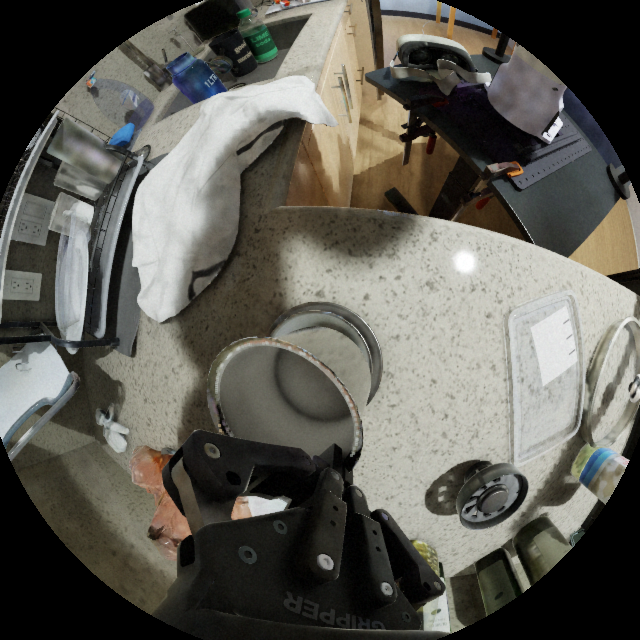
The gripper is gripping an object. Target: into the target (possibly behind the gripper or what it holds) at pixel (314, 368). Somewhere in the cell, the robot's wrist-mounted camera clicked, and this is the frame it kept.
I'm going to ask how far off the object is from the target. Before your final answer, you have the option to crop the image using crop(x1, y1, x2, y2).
crop(220, 250, 430, 460)
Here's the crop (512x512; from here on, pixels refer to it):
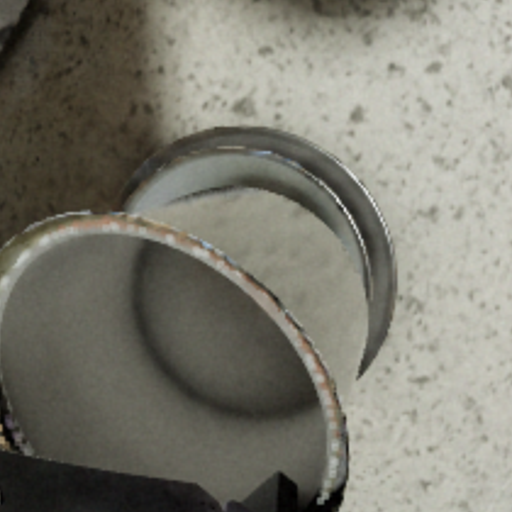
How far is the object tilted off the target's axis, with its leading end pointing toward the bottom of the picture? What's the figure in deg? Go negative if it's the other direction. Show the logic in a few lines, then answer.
Leading end at [243, 309]
50 mm back along its center line: [182, 372]
If it were straight, that would be at [202, 351]
The difference has a component of 23.0 px toward the bottom of the picture
At about 3.38 px/mm, that's 23.0 / 3.38 = 6.8 mm
Its back end leans asin(6.8 / 50) = 8° that way, so its leading end points toward the top of the picture
Answer: -8
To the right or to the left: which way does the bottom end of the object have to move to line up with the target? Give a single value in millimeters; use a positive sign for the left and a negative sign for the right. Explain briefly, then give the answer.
Leading end at [243, 309], target at [229, 288]
Gap along the axis ≈ 22.9 mm
Pushed straight in, it lands at [255, 295]
Its miss has a component of 26.2 px to the right
Scale that way ≈ 2.48 px/mm
Offset = 26.2 / 2.48 = 10.6 mm
Answer: 10.6
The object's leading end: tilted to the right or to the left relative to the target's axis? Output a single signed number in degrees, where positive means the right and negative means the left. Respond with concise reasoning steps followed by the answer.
Leading end at [243, 309]
50 mm back along its center line: [182, 372]
If it were straight, that would be at [202, 351]
The difference has a component of 21.5 px to the left
At about 3.49 px/mm, that's 21.5 / 3.49 = 6.2 mm
Its back end leans asin(6.2 / 50) = 7° that way, so its leading end points to the right
Answer: 7
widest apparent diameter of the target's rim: 264 px
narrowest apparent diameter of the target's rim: 249 px
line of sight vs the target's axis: 18°
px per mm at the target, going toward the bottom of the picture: 2.5
